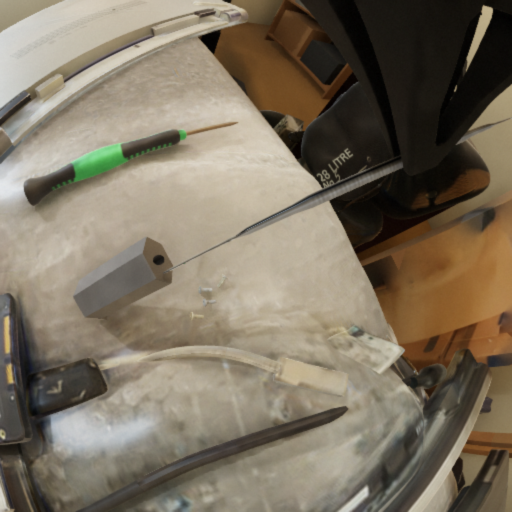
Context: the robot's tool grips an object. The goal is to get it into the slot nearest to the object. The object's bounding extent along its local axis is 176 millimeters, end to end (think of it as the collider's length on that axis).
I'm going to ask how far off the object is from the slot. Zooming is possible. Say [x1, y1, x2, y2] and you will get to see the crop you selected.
[120, 230, 230, 340]
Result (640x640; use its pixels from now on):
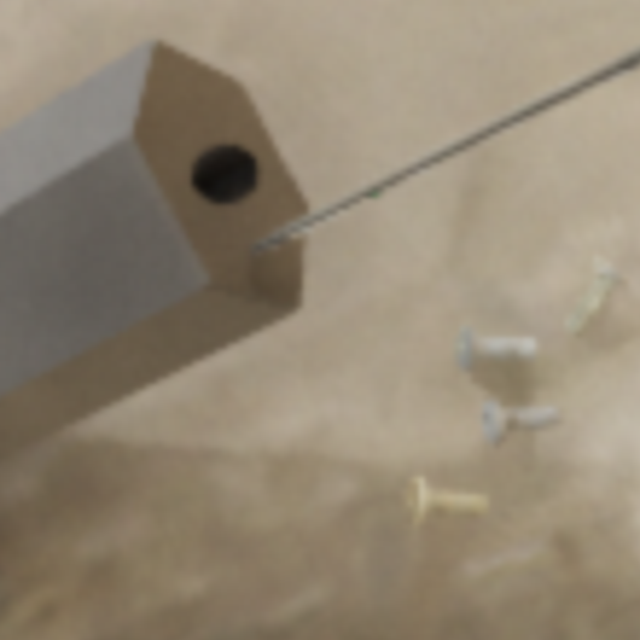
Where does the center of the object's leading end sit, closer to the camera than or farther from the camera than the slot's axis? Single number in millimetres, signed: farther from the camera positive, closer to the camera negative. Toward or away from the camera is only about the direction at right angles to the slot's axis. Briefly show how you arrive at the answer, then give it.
Leading end at x=256, y=248, slot at x=226, y=173
Gap along the axis ≈ 0.5 mm
Pushed straight in, it lands at x=249, y=252
Its miss has a component of 16.2 px closer to the camera
Scale that way ≈ 7.68 px/mm
Offset = 16.2 / 7.68 = 2.1 mm
So: -2.1
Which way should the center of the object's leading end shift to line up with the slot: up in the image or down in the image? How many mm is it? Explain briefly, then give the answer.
Leading end at x=256, y=248, slot at x=226, y=173
Gap along the axis ≈ 0.5 mm
Pushed straight in, it lands at x=249, y=252
Its miss has a component of 80.0 px down in the image
Scale that way ≈ 16.67 px/mm
Offset = 80.0 / 16.67 = 4.8 mm
So: Up, 4.8 mm
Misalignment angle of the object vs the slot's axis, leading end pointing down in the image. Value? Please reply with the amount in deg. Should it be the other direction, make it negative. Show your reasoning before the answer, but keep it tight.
Leading end at x=256, y=248
20 mm back along its center line: x=542, y=103
If it were straight, that would be at x=542, y=101
The difference has a component of 2.0 px down in the image
At about 18.11 px/mm, that's 2.0 / 18.11 = 0.1 mm
Its back end leans asin(0.1 / 20) = 0° that way
So: 0
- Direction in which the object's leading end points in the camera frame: [-0.90, 0.42, 0.14]
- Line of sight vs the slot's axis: 62 deg
